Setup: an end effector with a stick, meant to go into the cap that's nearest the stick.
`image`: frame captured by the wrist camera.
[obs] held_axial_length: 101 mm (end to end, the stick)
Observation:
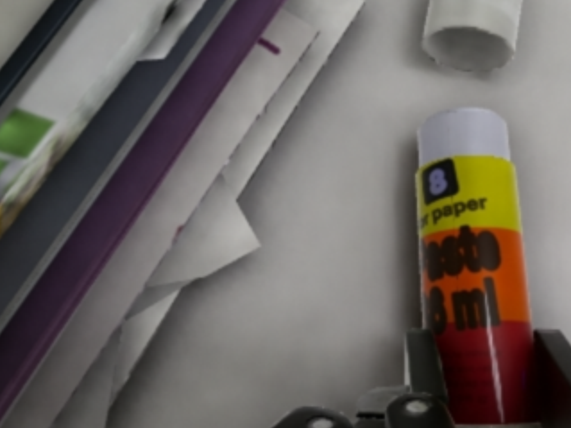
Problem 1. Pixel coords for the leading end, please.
[461, 123]

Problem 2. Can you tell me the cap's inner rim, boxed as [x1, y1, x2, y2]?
[424, 27, 510, 70]

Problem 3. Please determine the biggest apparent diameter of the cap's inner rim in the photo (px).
87 px

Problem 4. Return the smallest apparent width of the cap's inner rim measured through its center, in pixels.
42 px

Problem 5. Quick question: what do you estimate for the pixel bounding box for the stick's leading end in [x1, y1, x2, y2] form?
[421, 105, 501, 138]

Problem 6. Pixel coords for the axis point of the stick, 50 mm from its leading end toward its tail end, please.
[473, 288]

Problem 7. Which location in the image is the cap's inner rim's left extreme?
[424, 44]

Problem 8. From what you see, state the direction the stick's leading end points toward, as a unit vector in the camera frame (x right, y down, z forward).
[-0.02, -0.93, 0.36]

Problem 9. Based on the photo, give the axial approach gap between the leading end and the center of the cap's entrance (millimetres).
24 mm

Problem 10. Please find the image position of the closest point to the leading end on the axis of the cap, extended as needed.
[455, 119]

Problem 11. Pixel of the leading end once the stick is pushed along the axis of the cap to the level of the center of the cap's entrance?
[472, 55]

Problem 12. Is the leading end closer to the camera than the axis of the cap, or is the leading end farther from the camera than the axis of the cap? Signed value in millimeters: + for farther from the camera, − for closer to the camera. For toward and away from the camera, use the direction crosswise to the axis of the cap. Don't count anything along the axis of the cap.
2

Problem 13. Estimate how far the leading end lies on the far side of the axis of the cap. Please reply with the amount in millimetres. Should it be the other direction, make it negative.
2
